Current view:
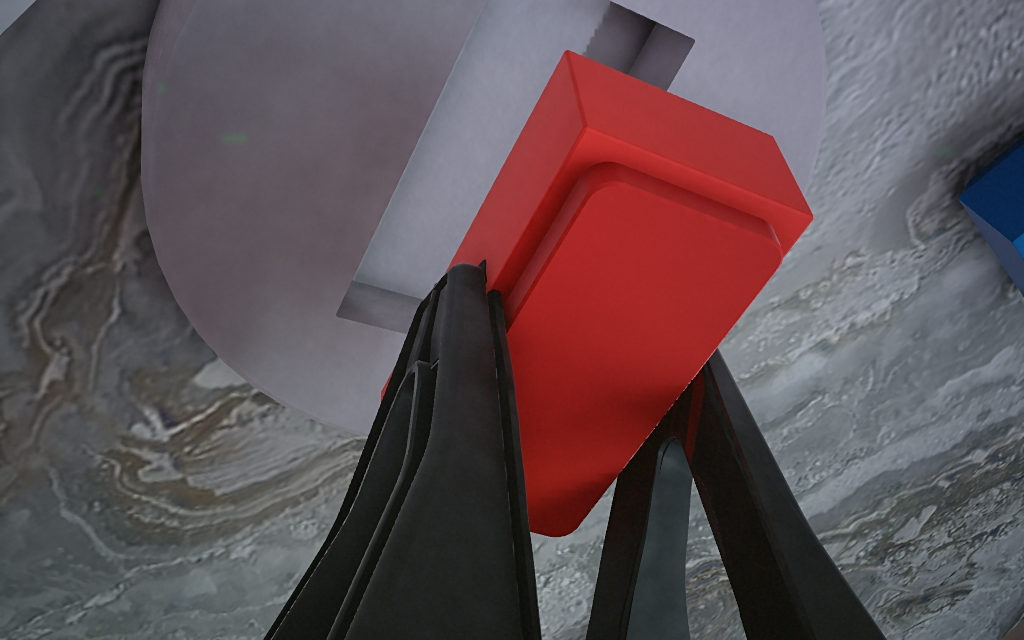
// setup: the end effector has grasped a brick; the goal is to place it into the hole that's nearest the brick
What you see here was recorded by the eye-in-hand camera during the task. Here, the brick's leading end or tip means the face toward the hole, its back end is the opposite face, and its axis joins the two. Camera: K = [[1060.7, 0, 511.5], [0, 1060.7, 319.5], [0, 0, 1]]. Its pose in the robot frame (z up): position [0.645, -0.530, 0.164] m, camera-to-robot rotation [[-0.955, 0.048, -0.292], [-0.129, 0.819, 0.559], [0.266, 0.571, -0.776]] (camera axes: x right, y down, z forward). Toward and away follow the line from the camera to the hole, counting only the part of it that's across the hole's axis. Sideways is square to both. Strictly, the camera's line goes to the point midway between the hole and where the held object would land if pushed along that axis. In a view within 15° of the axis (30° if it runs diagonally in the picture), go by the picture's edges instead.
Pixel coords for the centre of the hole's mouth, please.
[509, 182]
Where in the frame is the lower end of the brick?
[561, 274]
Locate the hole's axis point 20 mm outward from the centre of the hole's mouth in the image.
[543, 243]
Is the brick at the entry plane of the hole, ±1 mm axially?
no
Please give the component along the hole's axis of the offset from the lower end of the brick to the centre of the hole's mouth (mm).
31.4
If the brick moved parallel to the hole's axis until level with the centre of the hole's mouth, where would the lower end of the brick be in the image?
[505, 175]
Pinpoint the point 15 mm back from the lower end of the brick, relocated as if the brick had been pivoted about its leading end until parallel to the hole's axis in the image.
[594, 334]
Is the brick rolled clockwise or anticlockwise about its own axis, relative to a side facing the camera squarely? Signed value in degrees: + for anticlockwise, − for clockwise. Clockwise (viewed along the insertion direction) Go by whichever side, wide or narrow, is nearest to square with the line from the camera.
-35
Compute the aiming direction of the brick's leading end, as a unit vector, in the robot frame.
[-0.18, -0.09, -0.98]
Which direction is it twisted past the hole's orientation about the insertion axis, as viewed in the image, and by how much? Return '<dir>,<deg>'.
counterclockwise,3
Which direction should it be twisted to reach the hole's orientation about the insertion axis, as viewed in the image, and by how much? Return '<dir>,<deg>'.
clockwise,3
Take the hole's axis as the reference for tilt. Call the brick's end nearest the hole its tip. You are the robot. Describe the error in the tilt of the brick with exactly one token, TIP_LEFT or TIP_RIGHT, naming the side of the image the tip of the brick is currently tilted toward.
TIP_RIGHT
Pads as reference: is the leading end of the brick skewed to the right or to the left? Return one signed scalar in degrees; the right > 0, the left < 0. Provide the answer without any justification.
2
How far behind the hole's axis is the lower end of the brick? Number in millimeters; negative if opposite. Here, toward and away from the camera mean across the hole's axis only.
-1.7
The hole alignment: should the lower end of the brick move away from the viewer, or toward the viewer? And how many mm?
1.7 mm away
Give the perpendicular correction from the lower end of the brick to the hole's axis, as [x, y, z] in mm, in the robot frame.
[-0.9, 1.5, 0.0]
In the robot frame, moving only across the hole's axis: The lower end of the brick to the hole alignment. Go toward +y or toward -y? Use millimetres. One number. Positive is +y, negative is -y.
1.5
